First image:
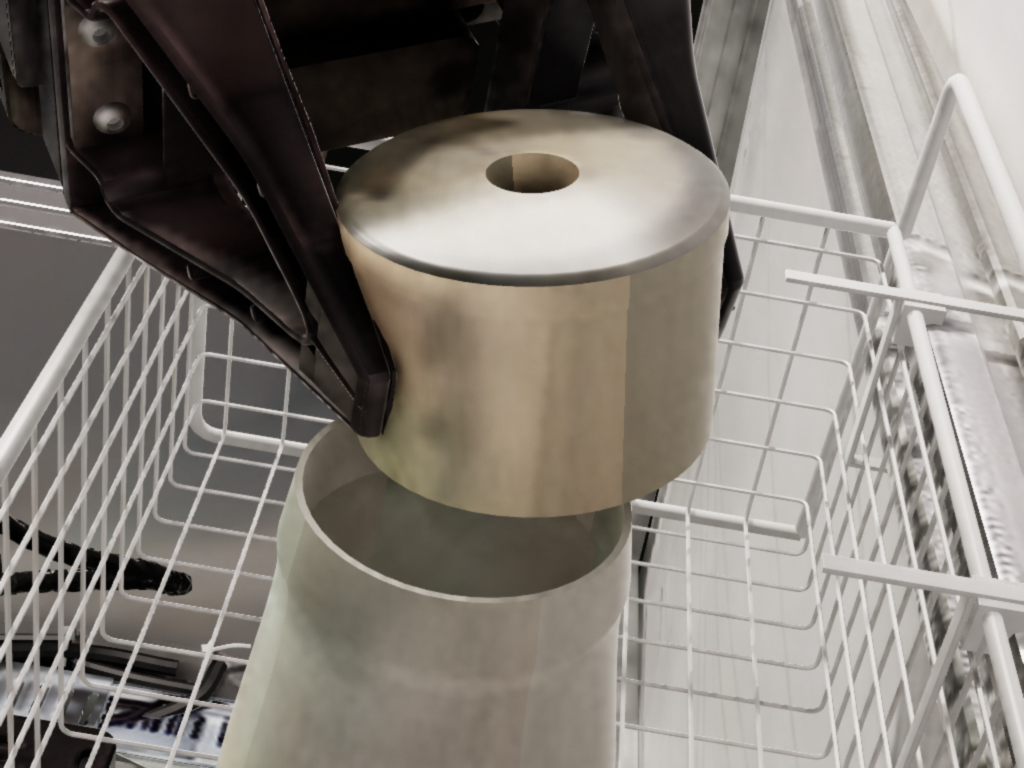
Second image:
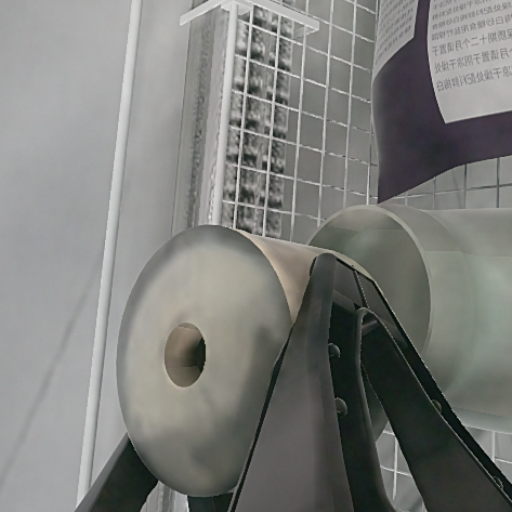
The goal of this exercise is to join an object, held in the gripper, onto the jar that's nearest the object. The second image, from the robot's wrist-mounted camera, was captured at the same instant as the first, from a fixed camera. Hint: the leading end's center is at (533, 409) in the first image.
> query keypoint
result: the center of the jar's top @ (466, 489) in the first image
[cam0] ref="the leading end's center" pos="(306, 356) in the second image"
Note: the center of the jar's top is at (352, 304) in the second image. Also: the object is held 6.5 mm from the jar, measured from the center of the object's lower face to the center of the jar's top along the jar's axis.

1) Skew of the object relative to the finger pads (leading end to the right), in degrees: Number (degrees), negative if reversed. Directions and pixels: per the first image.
0
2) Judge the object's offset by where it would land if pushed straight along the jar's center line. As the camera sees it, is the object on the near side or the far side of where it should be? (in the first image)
the far side
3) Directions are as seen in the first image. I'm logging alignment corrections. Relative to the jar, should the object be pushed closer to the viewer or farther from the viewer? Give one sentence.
It should be pushed closer to the viewer.
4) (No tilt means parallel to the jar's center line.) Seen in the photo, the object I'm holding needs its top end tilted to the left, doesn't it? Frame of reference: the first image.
No
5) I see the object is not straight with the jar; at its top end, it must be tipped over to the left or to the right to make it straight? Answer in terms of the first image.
It must be tipped to the right.
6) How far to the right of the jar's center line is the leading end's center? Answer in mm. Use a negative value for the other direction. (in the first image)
7.0
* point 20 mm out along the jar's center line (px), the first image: (488, 365)
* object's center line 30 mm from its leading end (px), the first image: (532, 216)
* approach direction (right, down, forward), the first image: [-0.16, 0.83, 0.53]
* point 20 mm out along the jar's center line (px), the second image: (283, 298)
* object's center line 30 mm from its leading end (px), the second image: (208, 355)
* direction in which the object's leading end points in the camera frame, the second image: [0.68, 0.18, 0.72]
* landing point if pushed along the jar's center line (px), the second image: (327, 357)
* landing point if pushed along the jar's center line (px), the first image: (525, 446)
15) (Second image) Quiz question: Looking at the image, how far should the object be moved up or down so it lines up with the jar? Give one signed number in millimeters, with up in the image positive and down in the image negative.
+12.3 mm
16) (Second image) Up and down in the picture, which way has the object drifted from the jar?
Down
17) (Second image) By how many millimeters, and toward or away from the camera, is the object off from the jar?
7.7 mm away from the camera.
